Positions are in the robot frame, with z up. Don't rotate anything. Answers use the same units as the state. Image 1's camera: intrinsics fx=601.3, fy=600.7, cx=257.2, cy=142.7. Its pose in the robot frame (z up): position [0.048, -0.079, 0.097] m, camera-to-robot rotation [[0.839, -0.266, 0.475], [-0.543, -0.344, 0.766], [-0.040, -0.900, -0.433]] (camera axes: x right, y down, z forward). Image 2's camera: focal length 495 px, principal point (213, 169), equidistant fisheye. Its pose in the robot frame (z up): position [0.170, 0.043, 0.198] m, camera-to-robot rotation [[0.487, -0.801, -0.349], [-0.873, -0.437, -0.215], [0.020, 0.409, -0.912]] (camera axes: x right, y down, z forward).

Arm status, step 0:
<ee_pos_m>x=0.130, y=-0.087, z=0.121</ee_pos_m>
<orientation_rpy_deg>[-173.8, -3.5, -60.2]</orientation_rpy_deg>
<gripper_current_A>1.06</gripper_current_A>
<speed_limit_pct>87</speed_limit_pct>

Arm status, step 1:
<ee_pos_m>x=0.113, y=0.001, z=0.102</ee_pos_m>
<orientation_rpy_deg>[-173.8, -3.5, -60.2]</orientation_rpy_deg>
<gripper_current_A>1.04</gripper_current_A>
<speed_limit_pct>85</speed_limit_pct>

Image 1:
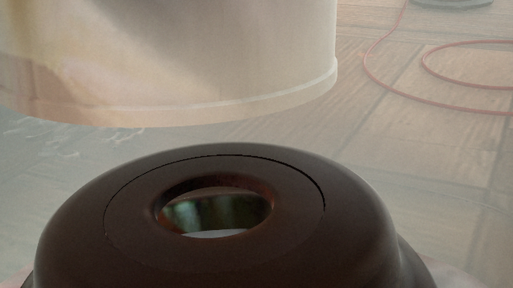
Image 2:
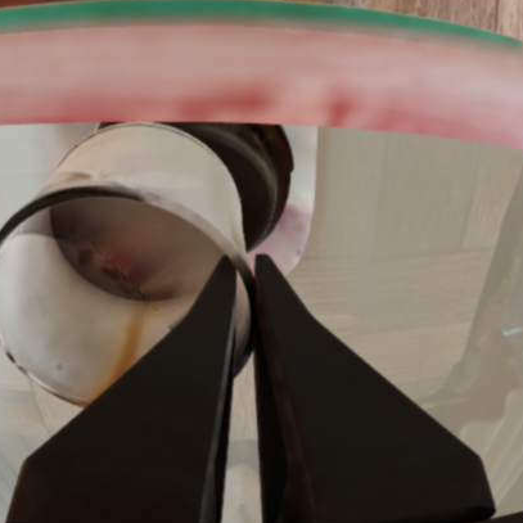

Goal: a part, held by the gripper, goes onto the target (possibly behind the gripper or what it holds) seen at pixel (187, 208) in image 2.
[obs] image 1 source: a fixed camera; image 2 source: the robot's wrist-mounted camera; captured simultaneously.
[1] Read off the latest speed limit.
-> 85%
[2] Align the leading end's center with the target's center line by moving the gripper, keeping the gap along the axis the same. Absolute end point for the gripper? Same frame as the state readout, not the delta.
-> x=0.113, y=-0.015, z=0.102
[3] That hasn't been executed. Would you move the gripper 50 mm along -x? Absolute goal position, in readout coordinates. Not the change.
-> x=0.063, y=0.001, z=0.102
